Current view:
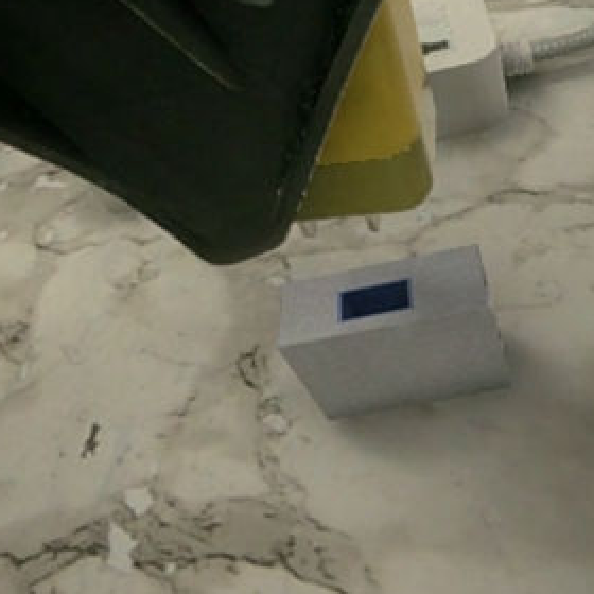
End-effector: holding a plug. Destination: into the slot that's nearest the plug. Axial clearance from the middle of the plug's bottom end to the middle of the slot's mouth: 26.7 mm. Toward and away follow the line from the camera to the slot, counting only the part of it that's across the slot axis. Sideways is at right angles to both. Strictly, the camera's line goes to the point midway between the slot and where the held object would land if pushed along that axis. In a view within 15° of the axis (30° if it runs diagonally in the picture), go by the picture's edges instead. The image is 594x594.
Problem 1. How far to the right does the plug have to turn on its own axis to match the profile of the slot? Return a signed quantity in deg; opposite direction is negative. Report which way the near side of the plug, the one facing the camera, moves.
+7.7
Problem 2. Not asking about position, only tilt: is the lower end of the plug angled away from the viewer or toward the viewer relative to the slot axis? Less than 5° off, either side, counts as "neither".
neither
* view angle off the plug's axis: 42.8°
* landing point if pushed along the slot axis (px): [380, 304]
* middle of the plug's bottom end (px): [344, 227]
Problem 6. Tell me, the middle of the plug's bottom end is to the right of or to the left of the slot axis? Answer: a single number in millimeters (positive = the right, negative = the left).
+0.7
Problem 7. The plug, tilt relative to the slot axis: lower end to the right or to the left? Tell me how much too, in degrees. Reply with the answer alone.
1.0° left
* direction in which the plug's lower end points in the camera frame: [0.21, 0.70, 0.69]
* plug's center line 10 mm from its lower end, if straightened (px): [328, 193]
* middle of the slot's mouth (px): [374, 299]
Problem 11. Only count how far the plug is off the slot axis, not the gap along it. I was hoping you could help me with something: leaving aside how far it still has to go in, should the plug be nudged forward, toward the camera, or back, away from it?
back
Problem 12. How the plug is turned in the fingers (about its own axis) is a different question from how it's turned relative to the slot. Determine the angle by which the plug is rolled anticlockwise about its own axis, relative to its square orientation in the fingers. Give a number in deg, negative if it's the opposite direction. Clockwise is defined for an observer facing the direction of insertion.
-8.9
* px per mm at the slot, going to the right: 4.6
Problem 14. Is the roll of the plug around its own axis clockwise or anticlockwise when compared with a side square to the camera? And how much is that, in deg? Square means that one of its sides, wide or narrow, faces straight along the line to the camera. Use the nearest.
24.2° clockwise
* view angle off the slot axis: 37.1°
